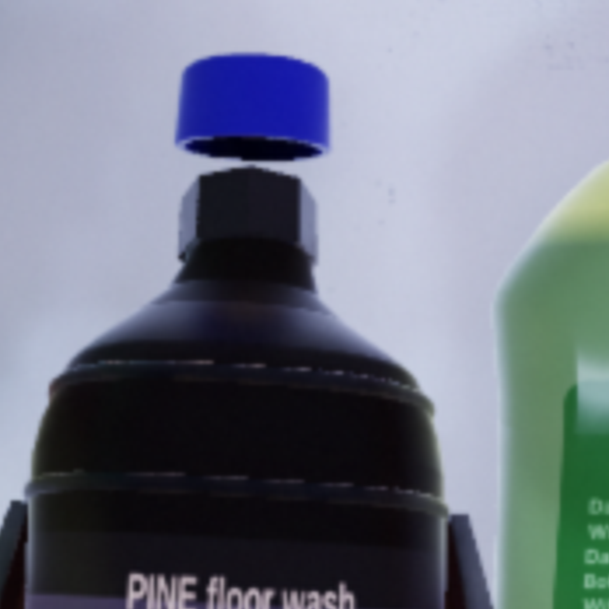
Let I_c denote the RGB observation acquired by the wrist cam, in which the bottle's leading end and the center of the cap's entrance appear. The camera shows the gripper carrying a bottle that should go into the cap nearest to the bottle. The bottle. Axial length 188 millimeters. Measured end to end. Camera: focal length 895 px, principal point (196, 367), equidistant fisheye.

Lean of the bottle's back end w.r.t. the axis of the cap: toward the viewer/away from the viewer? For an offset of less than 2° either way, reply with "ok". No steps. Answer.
Toward
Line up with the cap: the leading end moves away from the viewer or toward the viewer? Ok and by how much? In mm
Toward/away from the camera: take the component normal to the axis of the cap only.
Hard to tell from this view: somewhere between 1 mm toward and 18 mm away. A closer look or another angle would help.
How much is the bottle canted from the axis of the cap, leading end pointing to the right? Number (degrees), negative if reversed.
0
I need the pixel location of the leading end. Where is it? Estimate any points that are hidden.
(248, 200)
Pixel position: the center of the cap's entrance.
(252, 149)
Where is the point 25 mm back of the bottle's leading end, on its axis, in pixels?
(244, 315)
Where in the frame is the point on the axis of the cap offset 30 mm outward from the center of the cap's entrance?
(246, 293)
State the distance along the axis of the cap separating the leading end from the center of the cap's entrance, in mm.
11
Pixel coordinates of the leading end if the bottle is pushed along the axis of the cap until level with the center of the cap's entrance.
(251, 145)
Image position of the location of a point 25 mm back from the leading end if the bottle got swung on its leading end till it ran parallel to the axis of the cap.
(243, 324)
